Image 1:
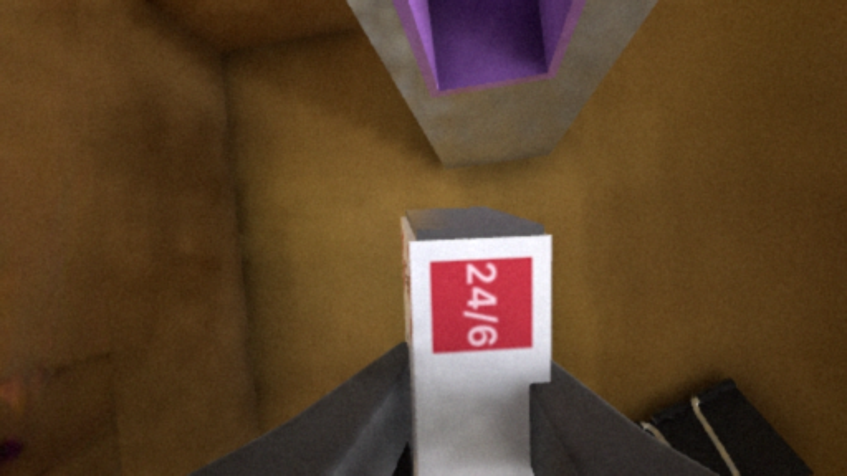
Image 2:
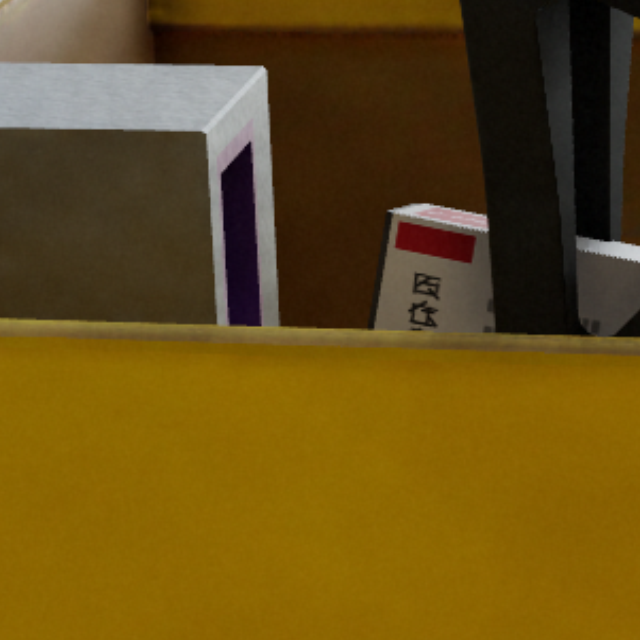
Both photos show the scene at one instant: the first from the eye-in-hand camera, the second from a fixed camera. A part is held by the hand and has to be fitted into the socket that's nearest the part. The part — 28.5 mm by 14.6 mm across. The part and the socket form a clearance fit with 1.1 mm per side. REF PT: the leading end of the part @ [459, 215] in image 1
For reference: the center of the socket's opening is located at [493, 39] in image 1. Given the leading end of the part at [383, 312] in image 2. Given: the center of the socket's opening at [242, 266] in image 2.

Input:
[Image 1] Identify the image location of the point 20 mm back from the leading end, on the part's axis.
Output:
[462, 361]

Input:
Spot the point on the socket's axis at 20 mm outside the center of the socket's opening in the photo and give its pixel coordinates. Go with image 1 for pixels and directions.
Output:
[513, 201]

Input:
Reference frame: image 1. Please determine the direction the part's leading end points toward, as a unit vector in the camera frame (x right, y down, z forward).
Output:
[-0.03, -0.99, -0.13]

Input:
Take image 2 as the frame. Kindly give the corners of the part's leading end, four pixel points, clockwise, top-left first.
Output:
[384, 210], [416, 201], [382, 411], [349, 425]

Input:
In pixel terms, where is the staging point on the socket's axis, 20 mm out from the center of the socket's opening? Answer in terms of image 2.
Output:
[388, 270]

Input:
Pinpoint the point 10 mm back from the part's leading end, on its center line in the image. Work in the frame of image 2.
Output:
[456, 327]

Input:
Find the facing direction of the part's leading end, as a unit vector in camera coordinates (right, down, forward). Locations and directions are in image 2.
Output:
[-0.94, -0.18, 0.29]

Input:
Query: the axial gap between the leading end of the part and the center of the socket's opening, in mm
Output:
20.6 mm

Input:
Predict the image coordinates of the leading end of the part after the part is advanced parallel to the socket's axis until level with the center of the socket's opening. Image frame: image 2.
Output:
[230, 308]

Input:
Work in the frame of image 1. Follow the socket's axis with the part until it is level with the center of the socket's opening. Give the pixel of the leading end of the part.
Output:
[440, 60]

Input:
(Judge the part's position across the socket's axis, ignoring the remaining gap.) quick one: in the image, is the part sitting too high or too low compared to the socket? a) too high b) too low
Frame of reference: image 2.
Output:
b

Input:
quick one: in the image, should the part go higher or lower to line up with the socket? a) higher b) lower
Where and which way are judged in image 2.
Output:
a

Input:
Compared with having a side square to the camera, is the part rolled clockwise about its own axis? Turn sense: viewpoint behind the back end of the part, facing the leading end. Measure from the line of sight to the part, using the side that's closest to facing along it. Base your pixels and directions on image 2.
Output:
No

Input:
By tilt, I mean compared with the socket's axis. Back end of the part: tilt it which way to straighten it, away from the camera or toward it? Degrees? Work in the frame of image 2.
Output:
Away from the camera, 3°

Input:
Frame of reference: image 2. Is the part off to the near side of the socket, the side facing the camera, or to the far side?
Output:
near

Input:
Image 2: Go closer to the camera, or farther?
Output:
Farther.

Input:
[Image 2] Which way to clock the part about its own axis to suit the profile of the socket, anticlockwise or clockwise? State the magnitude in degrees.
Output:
Anticlockwise, 12 degrees

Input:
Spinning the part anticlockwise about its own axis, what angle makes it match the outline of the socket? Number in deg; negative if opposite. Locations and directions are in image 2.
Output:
+12

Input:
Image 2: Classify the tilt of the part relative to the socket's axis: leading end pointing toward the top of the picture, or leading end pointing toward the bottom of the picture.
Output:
Up

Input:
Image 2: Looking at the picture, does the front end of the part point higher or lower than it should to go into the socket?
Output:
higher

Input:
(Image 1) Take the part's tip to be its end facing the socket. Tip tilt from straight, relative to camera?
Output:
8° toward the camera.

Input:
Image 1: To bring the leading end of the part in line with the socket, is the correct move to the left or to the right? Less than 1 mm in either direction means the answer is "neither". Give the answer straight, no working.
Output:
Right

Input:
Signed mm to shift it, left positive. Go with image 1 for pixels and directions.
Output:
-6.9 mm
